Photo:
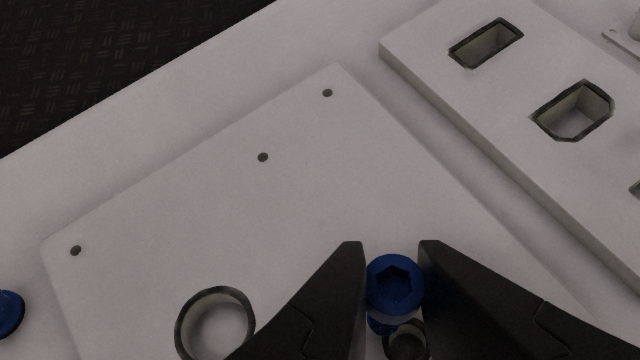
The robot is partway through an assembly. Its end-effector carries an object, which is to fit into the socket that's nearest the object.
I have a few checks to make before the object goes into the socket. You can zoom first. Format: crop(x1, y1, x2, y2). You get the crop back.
crop(330, 210, 480, 360)
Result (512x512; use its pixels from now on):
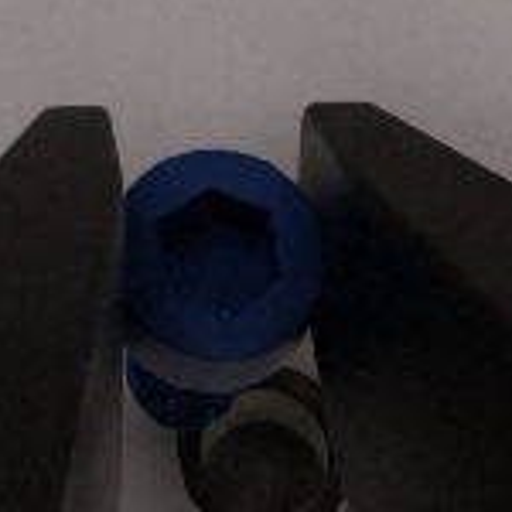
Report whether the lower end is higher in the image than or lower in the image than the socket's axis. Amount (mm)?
Higher, 5 mm
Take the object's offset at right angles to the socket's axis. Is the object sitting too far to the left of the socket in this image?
Yes
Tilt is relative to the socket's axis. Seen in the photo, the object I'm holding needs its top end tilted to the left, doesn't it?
Yes
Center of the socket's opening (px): (264,451)
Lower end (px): (182,372)
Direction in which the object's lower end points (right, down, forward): [0.03, 0.49, 0.87]
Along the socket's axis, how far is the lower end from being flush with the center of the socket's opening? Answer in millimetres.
Can't tell exactly from nearly end-on: probably 0 to 12 mm. A look from the side would settle it.
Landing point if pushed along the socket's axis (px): (183,380)
